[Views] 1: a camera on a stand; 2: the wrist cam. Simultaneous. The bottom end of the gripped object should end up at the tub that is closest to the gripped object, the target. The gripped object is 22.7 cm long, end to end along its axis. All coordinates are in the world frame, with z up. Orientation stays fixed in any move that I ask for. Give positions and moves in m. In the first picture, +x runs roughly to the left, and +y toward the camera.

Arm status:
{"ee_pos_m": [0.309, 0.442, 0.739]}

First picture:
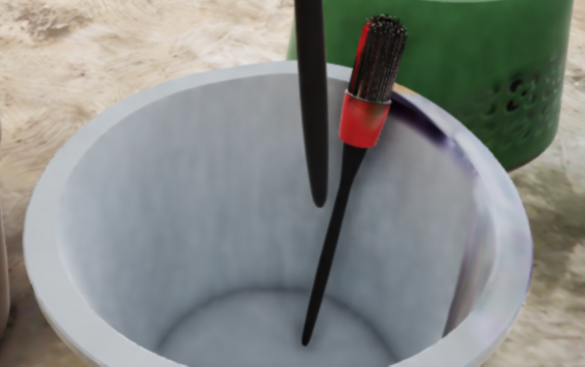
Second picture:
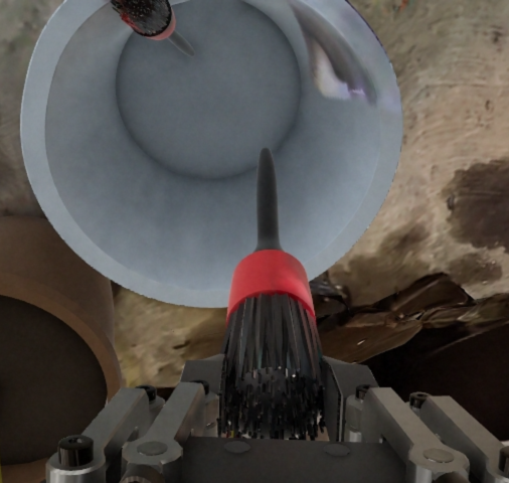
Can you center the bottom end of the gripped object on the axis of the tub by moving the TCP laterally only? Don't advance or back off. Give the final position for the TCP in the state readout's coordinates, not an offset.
[0.325, 0.420, 0.739]
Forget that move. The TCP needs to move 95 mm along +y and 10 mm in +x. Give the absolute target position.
[0.319, 0.537, 0.739]
